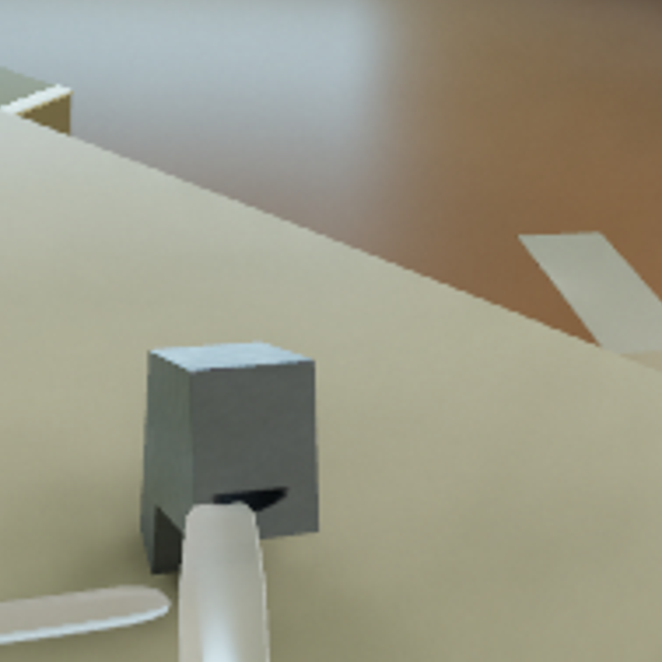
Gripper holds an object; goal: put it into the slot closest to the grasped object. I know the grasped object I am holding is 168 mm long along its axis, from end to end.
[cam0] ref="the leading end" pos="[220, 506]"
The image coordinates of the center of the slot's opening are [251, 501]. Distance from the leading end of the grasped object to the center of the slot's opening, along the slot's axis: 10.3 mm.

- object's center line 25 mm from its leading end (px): [222, 548]
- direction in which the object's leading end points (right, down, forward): [0.02, -0.05, 1.00]
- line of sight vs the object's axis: 16 degrees
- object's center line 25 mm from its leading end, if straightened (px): [262, 542]
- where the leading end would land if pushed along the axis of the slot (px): [205, 493]
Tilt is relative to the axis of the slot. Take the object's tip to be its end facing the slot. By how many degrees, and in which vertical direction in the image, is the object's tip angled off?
2° up
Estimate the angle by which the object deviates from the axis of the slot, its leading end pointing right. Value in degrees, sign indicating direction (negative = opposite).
15
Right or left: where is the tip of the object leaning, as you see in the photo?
right
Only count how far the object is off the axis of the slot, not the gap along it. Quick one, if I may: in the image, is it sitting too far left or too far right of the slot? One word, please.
left
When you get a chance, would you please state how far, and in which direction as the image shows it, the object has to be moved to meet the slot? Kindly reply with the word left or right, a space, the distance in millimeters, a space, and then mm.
right 9.1 mm
